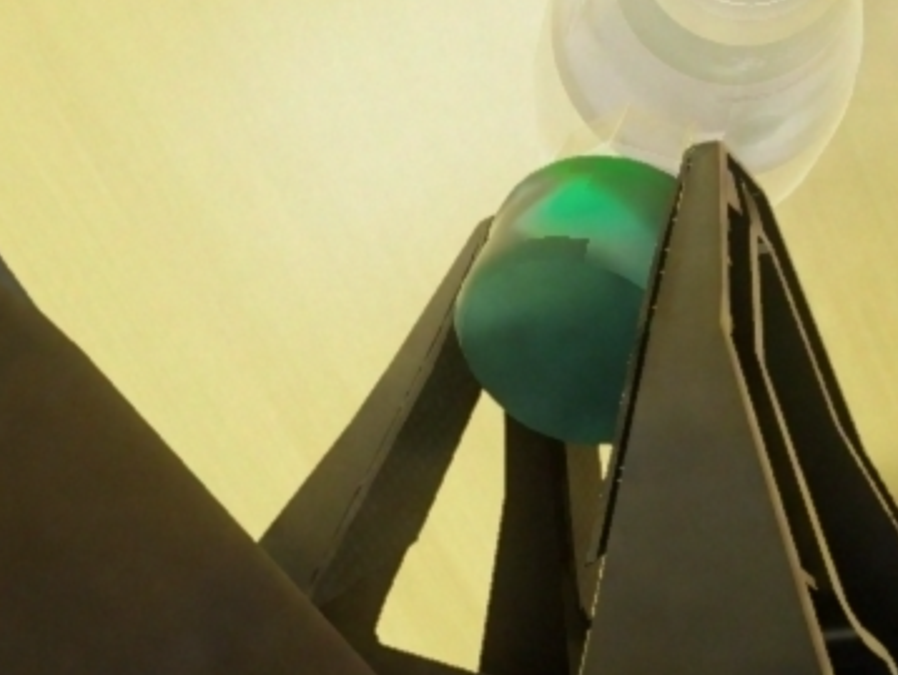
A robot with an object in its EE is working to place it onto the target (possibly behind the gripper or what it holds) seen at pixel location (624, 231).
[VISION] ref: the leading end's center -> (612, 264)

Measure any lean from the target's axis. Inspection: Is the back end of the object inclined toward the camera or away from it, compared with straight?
The back end is inclined 8° away from the camera.

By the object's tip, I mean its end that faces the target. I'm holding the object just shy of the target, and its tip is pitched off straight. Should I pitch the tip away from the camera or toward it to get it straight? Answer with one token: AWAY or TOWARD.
AWAY

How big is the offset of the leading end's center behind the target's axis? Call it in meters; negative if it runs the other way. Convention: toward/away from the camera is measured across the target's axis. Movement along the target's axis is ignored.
+0.0024
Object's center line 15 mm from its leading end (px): (583, 338)
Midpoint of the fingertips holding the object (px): (608, 216)
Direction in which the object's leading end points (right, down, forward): [0.22, -0.55, 0.80]
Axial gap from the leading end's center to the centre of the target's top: 0.0052 m
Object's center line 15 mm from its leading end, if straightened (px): (588, 323)
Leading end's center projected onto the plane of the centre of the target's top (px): (619, 247)
